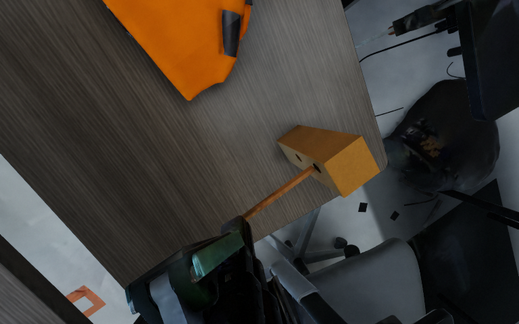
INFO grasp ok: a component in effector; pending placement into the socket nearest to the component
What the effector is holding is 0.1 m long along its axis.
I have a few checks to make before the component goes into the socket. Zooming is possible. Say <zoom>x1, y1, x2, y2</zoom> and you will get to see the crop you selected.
<zoom>270, 130, 370, 230</zoom>
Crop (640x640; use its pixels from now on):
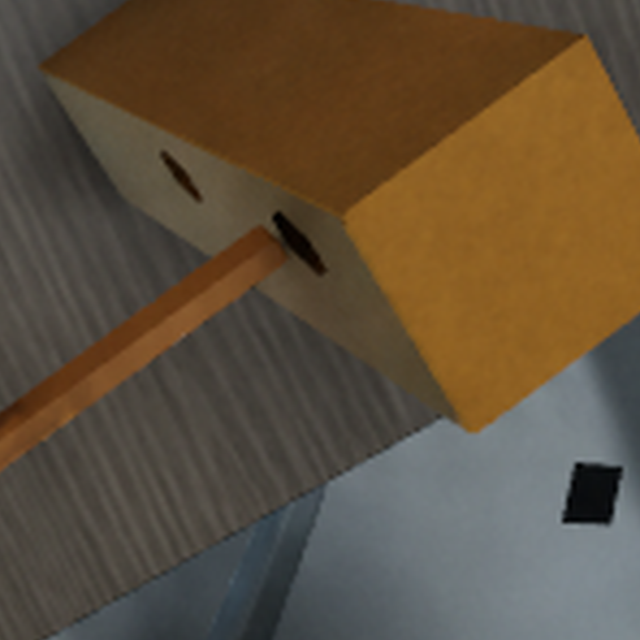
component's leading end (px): (274, 242)
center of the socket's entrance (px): (298, 243)
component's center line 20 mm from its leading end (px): (162, 324)
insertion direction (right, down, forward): [0.81, -0.59, 0.02]
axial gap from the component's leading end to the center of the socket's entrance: 3 mm
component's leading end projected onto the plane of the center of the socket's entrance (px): (294, 227)
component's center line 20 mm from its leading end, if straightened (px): (161, 325)
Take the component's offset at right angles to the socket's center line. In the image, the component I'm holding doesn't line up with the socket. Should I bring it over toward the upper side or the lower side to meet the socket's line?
lower
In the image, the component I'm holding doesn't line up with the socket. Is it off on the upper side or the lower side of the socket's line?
upper
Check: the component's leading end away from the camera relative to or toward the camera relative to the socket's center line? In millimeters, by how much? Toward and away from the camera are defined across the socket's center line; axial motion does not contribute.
Can't tell exactly from this view: somewhere between 13 mm toward and 0 mm. I'd look again from closer, or from another side.
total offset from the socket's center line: 4 mm
